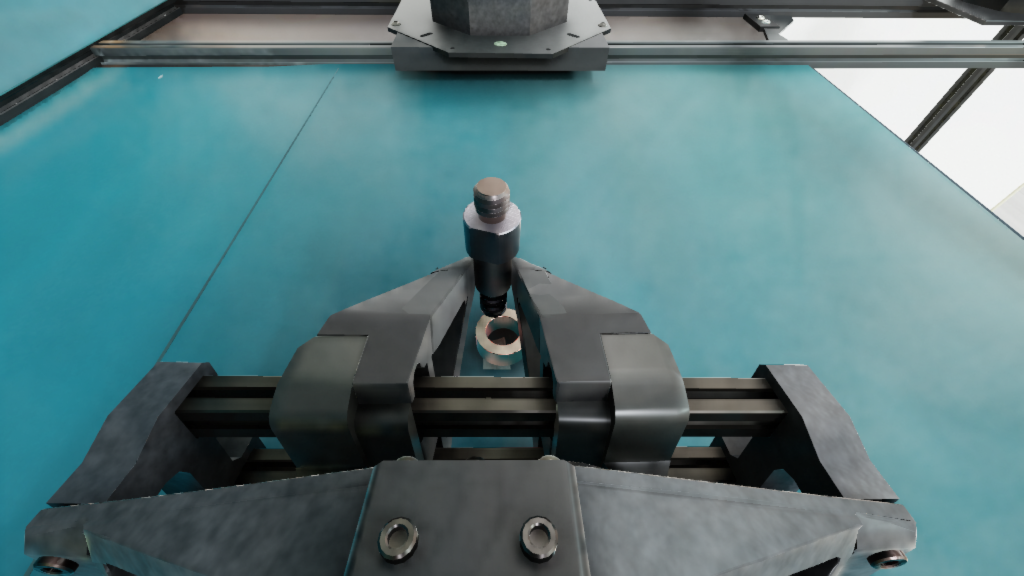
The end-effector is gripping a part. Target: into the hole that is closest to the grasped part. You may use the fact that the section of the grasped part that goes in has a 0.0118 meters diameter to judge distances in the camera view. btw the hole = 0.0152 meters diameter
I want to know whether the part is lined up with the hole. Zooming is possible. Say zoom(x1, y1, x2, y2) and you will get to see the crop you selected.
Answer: zoom(430, 220, 580, 370)
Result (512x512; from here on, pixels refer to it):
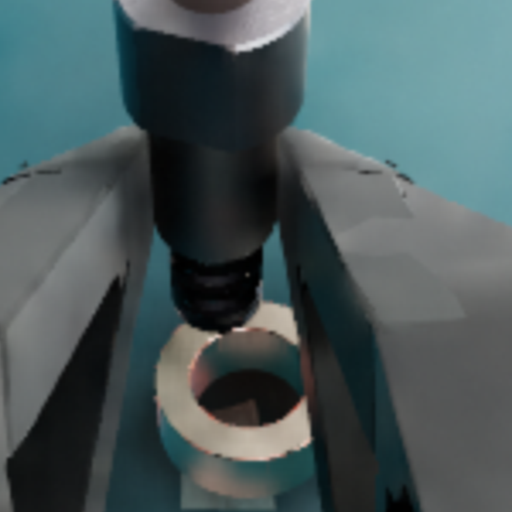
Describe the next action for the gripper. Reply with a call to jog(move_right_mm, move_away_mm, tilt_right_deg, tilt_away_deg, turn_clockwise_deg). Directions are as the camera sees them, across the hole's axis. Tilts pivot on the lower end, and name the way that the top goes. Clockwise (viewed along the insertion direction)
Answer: jog(3.9, -8.1, -1, 1, 0)
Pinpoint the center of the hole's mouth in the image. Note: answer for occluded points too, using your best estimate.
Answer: (249, 376)
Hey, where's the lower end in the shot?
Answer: (217, 303)
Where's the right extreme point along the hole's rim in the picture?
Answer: (307, 374)
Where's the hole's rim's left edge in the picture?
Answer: (190, 378)
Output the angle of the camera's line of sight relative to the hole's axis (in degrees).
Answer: 33°
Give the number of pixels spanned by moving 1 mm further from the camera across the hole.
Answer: 6.4
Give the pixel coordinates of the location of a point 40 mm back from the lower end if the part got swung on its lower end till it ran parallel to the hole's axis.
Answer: (208, 86)
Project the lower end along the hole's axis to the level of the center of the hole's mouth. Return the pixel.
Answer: (218, 327)
